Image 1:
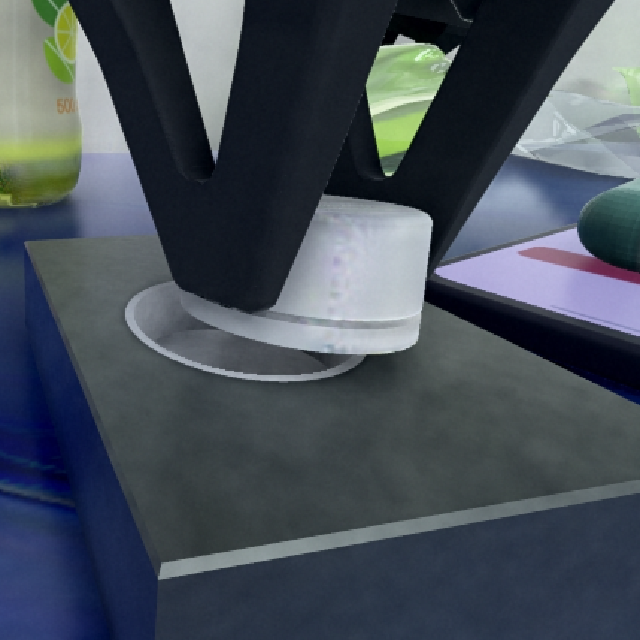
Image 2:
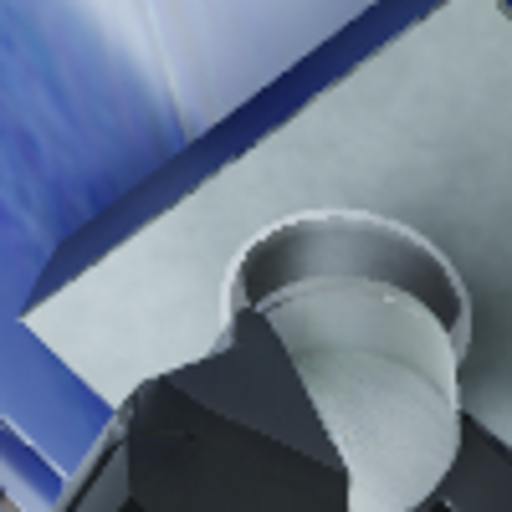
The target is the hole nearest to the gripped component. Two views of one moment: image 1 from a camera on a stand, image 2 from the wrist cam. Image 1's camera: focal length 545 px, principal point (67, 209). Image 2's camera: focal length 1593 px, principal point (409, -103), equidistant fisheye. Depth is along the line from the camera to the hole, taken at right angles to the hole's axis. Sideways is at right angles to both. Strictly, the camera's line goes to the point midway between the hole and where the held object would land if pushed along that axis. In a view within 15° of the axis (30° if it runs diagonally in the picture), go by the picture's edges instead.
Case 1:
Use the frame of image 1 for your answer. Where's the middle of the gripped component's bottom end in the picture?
(290, 311)

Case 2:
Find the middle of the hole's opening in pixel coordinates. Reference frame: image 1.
(239, 319)

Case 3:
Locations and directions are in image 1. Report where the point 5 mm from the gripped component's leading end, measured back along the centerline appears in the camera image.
(293, 277)

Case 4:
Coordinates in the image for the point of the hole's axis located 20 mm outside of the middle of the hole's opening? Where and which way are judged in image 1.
(250, 188)

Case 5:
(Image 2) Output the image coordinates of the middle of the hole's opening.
(344, 317)

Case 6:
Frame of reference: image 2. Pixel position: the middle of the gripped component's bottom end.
(340, 371)

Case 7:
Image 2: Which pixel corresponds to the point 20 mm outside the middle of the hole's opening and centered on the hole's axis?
(324, 406)

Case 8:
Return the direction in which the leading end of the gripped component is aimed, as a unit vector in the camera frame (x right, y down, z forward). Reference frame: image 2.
[-0.03, -0.32, 0.95]

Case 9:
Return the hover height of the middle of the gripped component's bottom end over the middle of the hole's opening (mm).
3.0 mm

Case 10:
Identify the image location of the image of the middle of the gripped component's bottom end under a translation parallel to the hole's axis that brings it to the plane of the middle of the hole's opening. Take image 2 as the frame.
(343, 358)

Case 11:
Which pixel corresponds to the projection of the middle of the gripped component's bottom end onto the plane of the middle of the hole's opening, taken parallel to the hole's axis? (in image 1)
(288, 330)

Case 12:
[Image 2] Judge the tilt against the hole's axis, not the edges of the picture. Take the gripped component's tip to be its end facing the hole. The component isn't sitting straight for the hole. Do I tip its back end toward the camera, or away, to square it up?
Away

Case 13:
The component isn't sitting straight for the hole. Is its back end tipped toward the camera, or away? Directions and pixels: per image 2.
Toward

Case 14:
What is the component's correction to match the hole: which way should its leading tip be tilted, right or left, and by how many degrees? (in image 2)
Right, 6.6 degrees

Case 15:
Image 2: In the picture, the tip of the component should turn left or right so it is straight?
right

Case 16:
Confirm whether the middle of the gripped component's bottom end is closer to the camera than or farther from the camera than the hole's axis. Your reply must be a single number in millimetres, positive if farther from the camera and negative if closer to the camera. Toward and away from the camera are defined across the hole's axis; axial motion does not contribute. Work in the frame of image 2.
+6.9

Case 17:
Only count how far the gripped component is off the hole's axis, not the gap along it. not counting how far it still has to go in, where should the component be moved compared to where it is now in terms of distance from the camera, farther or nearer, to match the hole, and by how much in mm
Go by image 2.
nearer, 6.9 mm
